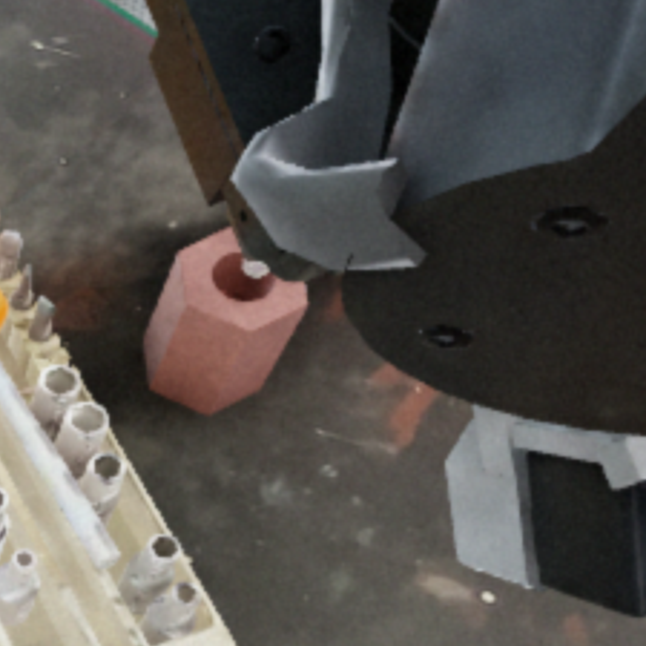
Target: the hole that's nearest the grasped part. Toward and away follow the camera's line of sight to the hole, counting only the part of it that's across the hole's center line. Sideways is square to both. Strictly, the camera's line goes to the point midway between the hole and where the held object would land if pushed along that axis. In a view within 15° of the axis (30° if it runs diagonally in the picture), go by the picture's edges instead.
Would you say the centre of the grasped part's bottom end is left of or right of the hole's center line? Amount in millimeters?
Right, 1.5 mm
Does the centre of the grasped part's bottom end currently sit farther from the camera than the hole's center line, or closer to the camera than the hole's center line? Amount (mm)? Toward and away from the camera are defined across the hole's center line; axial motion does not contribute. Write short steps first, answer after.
Bottom at [255, 266], hole at [243, 276]
Gap along the axis ≈ 8.0 mm
Pushed straight in, it lands at [244, 287]
Its miss has a component of 9.7 px closer to the camera
Scale that way ≈ 2.88 px/mm
Offset = 9.7 / 2.88 = 3.4 mm
So: Closer, 3.4 mm
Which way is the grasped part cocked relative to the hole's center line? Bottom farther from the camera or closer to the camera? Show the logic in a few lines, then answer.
Bottom at [255, 266]
10 mm back along its center line: [270, 247]
If it were straight, that would be at [269, 237]
The difference has a component of 7.5 px closer to the camera
At about 3.01 px/mm, that's 7.5 / 3.01 = 2.5 mm
Its back end leans asin(2.5 / 10) = 14° that way, so its bottom points farther from the camera
So: Farther
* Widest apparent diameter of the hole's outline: 65 px
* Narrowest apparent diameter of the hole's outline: 49 px
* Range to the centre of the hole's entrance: 37.0 cm
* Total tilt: 17°
